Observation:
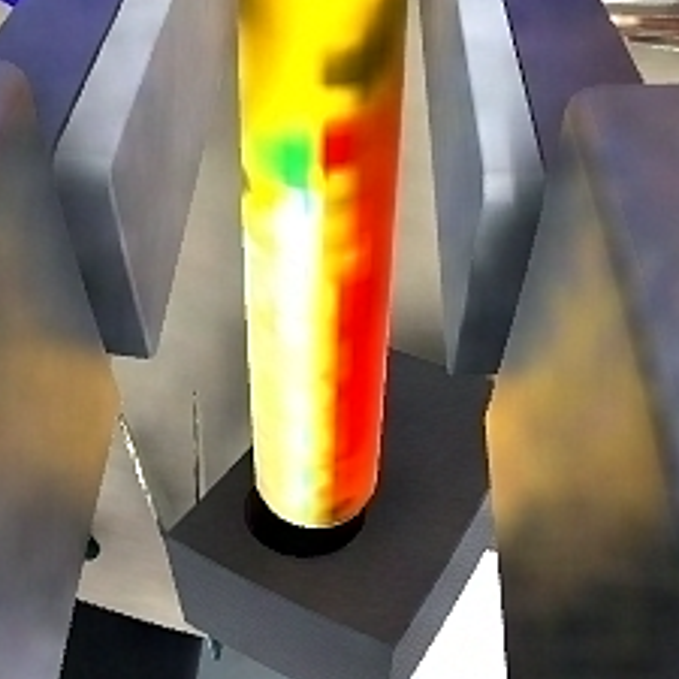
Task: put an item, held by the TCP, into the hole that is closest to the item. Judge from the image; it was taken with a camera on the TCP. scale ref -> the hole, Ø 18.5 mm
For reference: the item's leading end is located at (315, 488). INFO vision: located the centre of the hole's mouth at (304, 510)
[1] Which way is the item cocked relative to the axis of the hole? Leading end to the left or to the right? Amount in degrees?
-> left, 1°

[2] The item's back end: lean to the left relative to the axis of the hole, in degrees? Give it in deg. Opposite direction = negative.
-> -1

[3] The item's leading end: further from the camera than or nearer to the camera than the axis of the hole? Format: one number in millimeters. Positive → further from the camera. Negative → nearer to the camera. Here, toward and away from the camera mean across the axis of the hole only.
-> -2.2
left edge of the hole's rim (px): (242, 509)
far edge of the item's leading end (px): (314, 448)
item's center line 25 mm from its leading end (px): (316, 374)

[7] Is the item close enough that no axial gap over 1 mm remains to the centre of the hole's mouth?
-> no
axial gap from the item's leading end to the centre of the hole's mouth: 9.1 mm
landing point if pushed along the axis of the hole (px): (316, 520)
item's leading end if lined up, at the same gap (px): (303, 477)
